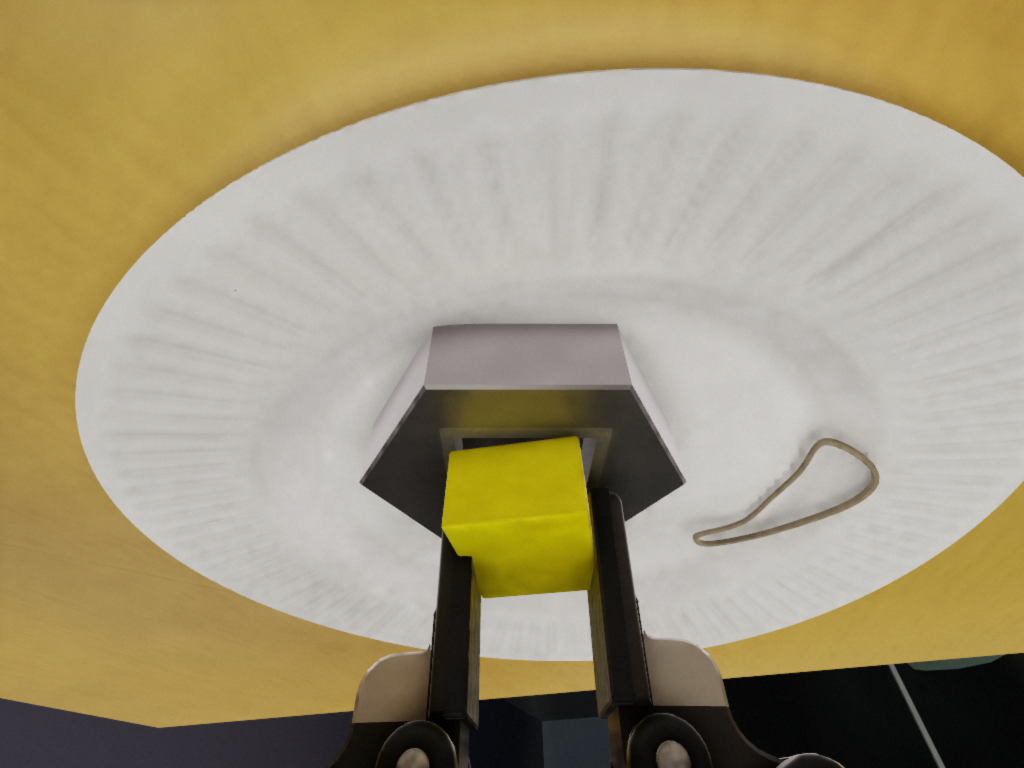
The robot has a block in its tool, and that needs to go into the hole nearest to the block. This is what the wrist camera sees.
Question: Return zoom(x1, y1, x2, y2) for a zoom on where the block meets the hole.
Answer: zoom(400, 340, 690, 630)
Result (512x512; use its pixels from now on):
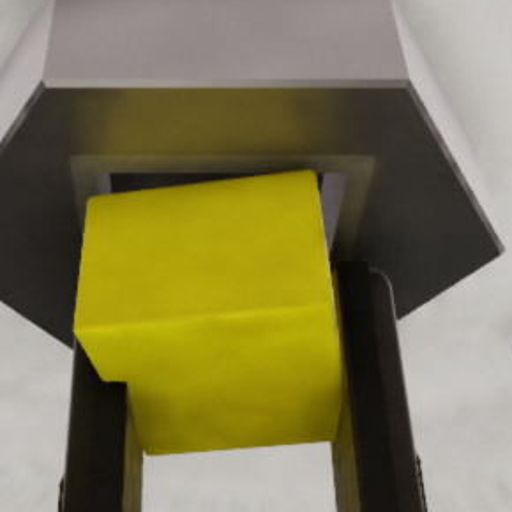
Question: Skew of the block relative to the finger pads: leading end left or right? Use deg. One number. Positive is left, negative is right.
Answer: 0
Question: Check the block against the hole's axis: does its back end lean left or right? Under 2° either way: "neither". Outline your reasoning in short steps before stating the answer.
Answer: Leading end at (222, 259)
10 mm back along its center line: (224, 332)
If it were straight, that would be at (225, 333)
The difference has a component of 0.3 px left
At about 8.55 px/mm, that's 0.3 / 8.55 = 0.0 mm
Its back end leans asin(0.0 / 10) = 0° that way
=> neither
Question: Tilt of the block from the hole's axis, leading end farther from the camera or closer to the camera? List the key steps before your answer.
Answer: If it were straight, the block would be seen about 59° from end-on
It's seen about 57° from end-on
Its back end leans 59 - 57 = 2° closer to the camera, so its leading end points farther from the camera
=> Farther
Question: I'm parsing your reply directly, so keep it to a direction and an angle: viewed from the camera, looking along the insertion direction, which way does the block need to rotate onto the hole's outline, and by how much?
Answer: clockwise 11°
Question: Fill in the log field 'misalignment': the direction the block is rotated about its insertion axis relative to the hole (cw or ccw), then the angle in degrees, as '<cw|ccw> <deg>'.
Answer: ccw 11
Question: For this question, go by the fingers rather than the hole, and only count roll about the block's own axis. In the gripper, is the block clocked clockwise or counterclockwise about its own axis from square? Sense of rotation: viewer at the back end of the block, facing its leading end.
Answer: Counterclockwise
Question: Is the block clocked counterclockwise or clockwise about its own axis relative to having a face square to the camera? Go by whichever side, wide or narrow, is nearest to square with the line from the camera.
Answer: Counterclockwise
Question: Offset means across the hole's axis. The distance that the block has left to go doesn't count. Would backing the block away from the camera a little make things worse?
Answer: No
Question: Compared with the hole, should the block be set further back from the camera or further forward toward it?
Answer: Further back
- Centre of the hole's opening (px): (218, 255)
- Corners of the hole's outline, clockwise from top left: (95, 173), (348, 172), (315, 320), (114, 320)
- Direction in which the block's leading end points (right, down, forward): [0.00, -0.70, 0.71]
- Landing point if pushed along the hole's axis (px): (222, 246)
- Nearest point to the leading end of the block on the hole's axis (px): (218, 268)
